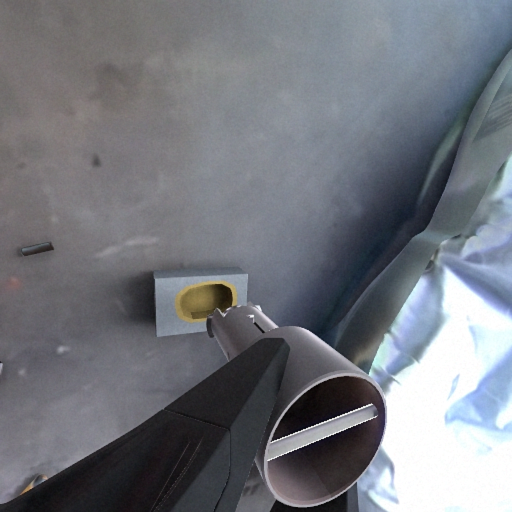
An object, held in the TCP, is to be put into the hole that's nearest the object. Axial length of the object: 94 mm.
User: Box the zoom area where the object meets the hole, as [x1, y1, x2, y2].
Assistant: [120, 210, 390, 480]
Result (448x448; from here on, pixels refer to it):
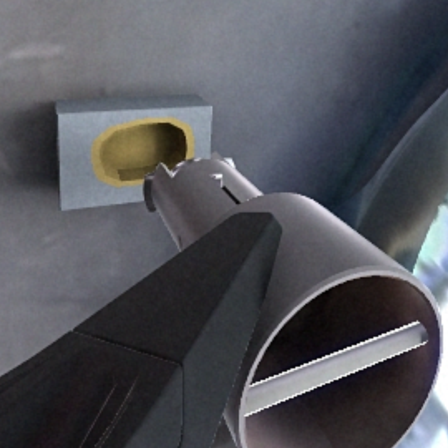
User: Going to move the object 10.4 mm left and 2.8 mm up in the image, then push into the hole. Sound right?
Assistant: Yes. It's already straight, so go ahead.
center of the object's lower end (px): [189, 182]
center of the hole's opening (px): [144, 151]
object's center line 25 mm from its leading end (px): [213, 212]
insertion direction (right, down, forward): [-0.34, -0.18, 0.92]
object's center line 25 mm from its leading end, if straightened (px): [211, 213]
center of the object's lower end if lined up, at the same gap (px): [160, 178]
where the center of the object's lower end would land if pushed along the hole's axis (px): [170, 155]
